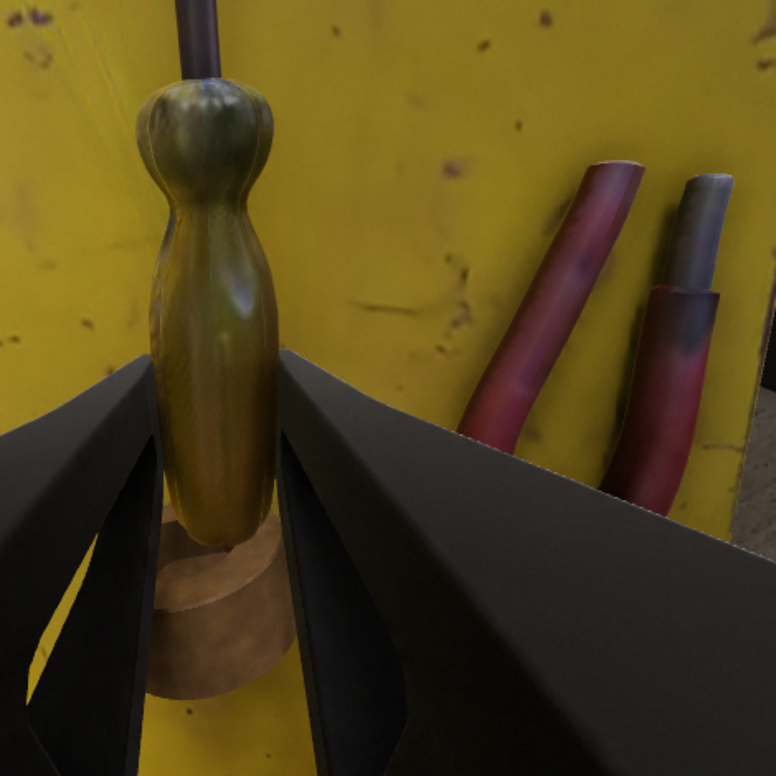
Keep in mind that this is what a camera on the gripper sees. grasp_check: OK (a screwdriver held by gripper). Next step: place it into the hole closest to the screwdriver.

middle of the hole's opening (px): (185, 542)
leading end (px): (223, 527)
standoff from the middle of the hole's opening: 6 mm
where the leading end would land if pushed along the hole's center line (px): (230, 553)
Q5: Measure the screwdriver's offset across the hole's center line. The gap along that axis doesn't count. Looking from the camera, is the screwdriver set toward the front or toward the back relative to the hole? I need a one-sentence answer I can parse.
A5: It is set toward the front.
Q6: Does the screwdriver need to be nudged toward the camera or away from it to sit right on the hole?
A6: Away from it
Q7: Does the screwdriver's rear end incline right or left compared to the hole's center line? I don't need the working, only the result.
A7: right
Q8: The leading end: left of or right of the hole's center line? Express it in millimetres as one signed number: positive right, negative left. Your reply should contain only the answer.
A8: 8
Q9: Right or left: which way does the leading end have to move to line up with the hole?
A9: left
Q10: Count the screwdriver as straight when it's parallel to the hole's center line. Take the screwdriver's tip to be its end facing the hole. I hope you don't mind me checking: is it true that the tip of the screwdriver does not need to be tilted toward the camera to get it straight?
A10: No
